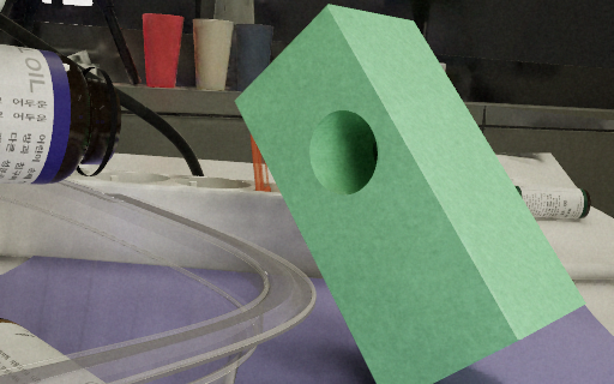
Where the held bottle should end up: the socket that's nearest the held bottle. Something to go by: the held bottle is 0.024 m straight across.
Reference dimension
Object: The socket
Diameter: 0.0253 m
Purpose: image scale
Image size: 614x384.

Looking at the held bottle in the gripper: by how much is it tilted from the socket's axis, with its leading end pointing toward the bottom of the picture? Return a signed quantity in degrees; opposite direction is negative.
+5.0
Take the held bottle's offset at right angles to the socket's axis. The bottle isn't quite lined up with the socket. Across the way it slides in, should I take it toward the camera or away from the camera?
away
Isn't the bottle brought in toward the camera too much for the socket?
Yes
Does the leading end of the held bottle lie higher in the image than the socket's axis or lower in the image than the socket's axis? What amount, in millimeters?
8.5 mm higher
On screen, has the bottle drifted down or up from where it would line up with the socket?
Up
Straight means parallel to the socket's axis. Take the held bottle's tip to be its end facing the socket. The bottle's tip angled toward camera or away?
toward
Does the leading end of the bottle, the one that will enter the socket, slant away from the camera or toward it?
toward
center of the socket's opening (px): (342, 152)
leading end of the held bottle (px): (102, 123)
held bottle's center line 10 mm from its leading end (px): (50, 118)
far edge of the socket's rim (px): (309, 153)
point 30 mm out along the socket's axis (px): (274, 156)
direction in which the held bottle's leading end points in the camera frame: [0.77, 0.02, 0.64]
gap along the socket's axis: 91.6 mm
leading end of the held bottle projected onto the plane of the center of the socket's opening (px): (376, 122)
